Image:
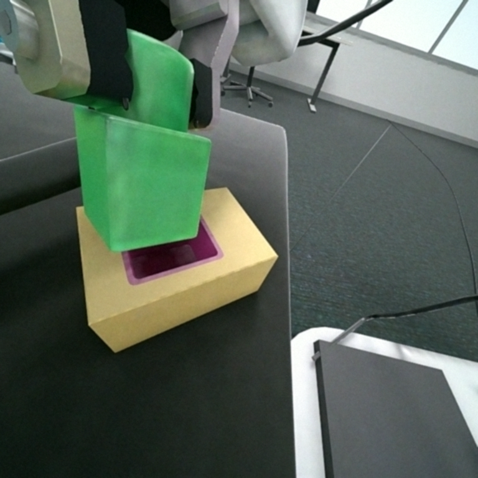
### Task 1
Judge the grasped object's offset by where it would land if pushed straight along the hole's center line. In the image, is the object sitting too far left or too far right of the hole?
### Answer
Left

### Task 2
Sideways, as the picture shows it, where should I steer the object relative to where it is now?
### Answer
Further right

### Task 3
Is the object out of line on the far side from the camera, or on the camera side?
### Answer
On the camera side, 2 mm.

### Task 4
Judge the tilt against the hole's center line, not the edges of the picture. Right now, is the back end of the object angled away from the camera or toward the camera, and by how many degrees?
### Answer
Away from the camera, 19.8 degrees

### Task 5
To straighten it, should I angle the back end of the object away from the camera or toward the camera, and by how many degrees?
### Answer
Toward the camera, 19.8 degrees

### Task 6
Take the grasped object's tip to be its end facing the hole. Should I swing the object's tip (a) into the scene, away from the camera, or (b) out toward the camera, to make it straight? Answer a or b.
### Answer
a

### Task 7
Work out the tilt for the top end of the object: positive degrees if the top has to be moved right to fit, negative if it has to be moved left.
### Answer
-8.6°

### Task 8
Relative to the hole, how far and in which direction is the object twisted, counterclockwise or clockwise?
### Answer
It's twisted 11.3° counterclockwise.

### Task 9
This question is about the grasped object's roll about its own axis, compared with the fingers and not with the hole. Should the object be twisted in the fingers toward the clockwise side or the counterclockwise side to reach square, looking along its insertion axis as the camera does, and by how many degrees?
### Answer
the counterclockwise side, 16.1 degrees
